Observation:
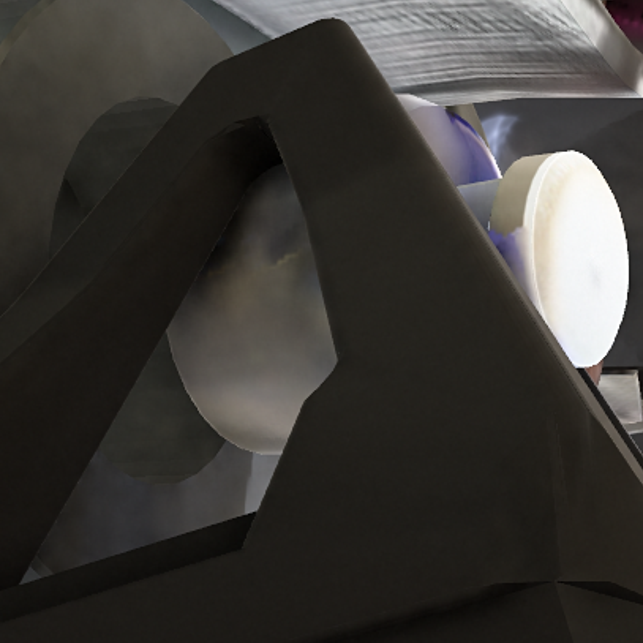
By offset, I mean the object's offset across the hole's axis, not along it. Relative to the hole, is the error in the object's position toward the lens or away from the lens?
Away from the lens
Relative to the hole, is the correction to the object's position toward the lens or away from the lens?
Toward the lens
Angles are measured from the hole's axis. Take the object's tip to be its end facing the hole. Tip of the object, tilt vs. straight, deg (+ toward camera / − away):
-10°
